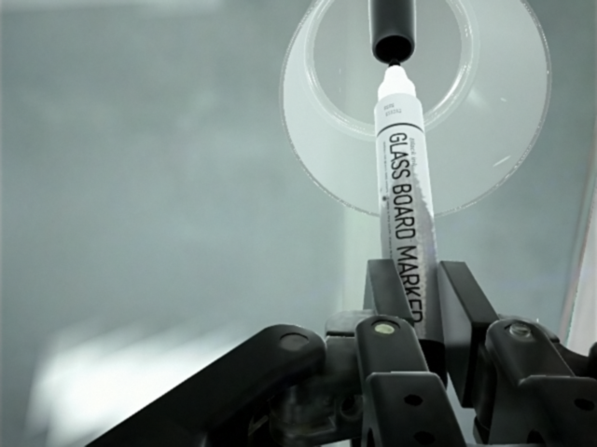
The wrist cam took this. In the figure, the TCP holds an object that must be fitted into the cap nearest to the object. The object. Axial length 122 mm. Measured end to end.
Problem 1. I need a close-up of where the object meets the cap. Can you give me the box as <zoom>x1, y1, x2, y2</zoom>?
<zoom>340, 0, 500, 160</zoom>
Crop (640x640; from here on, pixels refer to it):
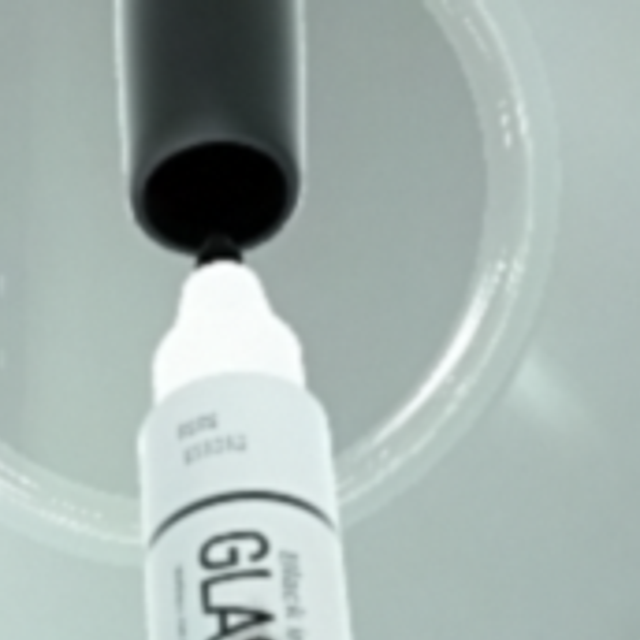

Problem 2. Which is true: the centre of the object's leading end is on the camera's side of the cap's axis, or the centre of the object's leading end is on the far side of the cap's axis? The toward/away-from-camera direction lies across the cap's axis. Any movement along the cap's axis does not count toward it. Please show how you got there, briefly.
Leading end at (217, 238), cap at (214, 197)
Gap along the axis ≈ 9.4 mm
Pushed straight in, it lands at (214, 162)
Its miss has a component of 34.0 px towards the camera
Scale that way ≈ 8.19 px/mm
Offset = 34.0 / 8.19 = 4.2 mm
Answer: camera's side

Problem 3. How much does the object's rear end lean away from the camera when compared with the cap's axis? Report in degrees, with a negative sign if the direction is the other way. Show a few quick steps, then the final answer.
Leading end at (217, 238)
30 mm back along its center line: (237, 490)
If it were straight, that would be at (226, 501)
The difference has a component of 9.9 px towards the camera
At about 7.78 px/mm, that's 9.9 / 7.78 = 1.3 mm
Its rear end leans asin(1.3 / 30) = 2° that way, so its leading end points away from the camera
Answer: -2

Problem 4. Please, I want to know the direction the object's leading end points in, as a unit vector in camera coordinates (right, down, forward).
[0.03, -0.84, 0.55]
